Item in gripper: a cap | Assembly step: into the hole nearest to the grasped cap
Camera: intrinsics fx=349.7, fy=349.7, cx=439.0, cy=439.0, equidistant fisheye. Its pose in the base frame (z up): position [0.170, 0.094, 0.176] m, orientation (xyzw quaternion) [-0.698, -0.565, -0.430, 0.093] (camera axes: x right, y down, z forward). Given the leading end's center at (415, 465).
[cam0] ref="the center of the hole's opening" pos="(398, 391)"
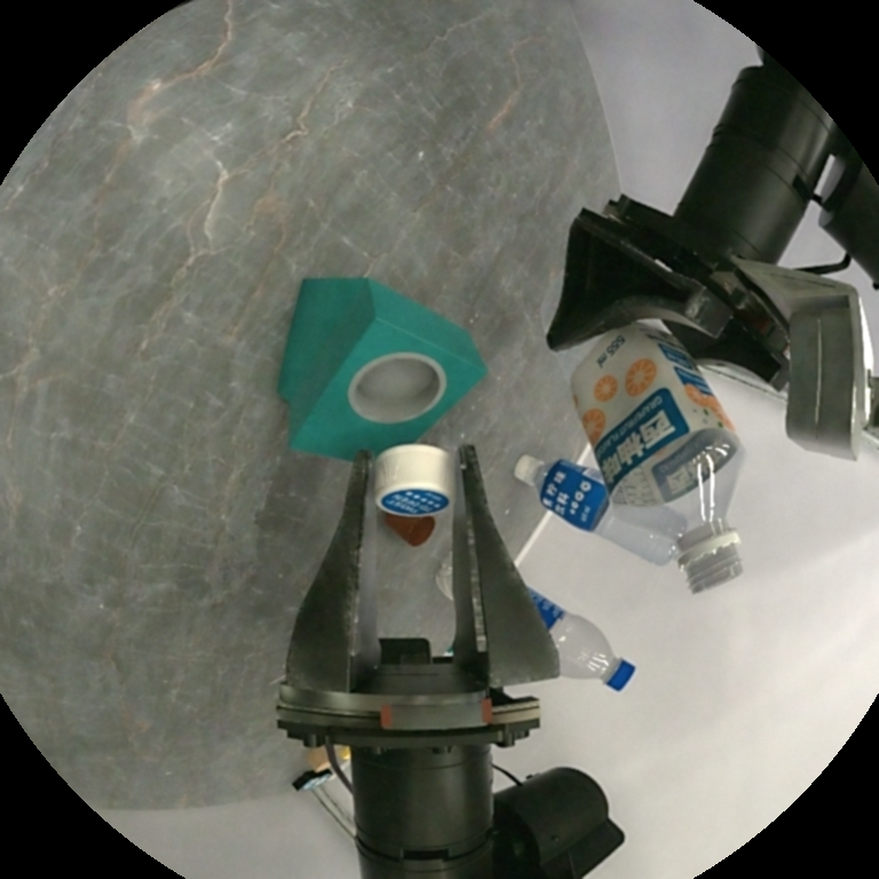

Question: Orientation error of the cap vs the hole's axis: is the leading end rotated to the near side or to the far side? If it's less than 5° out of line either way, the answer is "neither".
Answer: neither
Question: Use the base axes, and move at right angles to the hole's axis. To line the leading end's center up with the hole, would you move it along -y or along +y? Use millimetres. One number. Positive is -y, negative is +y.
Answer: 5.5
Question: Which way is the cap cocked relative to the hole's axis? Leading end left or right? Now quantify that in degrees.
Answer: right, 13°
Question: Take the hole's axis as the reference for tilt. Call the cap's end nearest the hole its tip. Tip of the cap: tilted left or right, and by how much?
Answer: Right by 13°
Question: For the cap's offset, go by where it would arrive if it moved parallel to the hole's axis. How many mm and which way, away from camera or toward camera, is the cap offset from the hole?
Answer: 16.2 mm away from the camera.
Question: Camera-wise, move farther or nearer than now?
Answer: Nearer
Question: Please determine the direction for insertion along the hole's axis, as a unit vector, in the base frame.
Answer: [-0.41, 0.44, -0.80]
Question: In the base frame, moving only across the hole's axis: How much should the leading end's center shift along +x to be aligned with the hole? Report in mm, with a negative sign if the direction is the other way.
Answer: -14.5
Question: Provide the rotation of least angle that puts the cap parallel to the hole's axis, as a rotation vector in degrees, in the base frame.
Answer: [-11, -6, 2]
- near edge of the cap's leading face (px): (409, 444)
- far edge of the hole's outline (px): (404, 417)
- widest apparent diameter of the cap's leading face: 80 px
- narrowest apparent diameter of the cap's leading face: 38 px
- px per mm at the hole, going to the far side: 1.8
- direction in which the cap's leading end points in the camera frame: [-0.03, -0.84, 0.54]
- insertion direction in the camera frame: [-0.25, -0.80, 0.55]
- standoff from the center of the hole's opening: 24.6 mm
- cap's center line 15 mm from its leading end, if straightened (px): (423, 499)
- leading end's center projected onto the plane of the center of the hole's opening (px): (403, 416)
